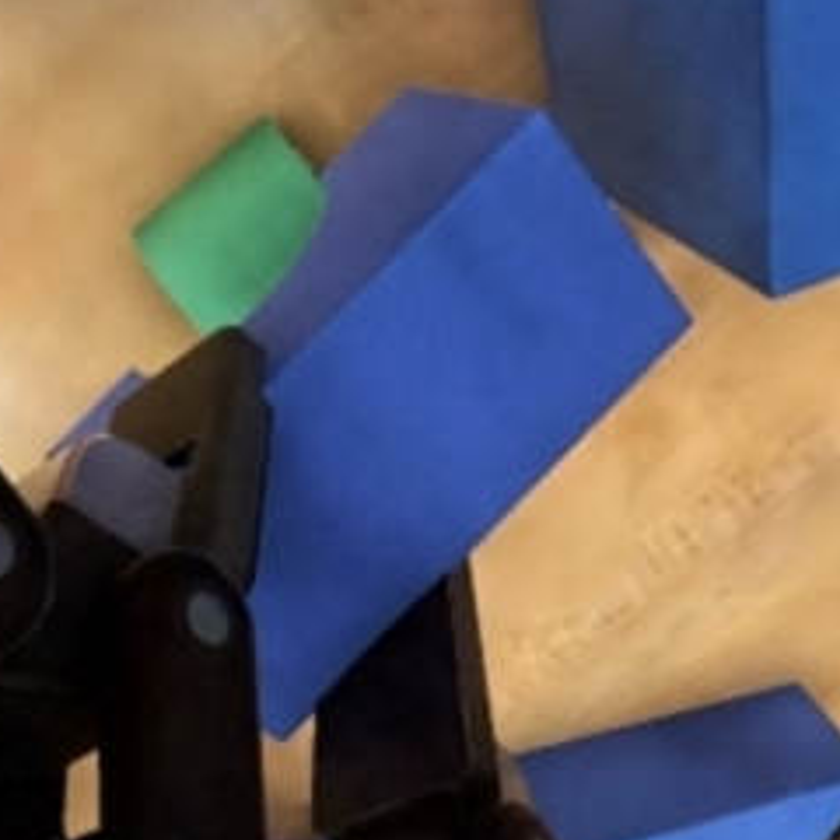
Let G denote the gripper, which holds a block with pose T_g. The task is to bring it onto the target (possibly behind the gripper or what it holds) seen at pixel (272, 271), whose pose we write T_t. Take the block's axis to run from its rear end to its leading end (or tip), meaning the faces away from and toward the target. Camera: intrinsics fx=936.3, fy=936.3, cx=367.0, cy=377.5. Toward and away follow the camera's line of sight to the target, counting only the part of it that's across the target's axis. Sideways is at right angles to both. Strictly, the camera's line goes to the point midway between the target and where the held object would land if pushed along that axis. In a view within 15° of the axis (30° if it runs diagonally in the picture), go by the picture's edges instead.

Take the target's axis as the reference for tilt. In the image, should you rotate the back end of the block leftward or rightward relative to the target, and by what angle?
Leftward, 7.8°
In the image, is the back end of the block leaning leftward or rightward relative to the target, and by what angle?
Rightward, 7.8°
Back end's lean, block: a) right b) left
a
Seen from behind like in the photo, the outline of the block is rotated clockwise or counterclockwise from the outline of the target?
counterclockwise
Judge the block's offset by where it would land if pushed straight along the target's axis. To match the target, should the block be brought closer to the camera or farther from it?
Farther
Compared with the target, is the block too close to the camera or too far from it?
Too close
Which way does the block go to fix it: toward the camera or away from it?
Away from the camera, 1.9 mm.
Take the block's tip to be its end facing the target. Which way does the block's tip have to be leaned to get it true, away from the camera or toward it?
Toward
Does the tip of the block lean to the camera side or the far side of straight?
It leans to the far side, by 3.9°.
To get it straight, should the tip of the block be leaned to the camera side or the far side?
Lean it 3.9° to the camera side.
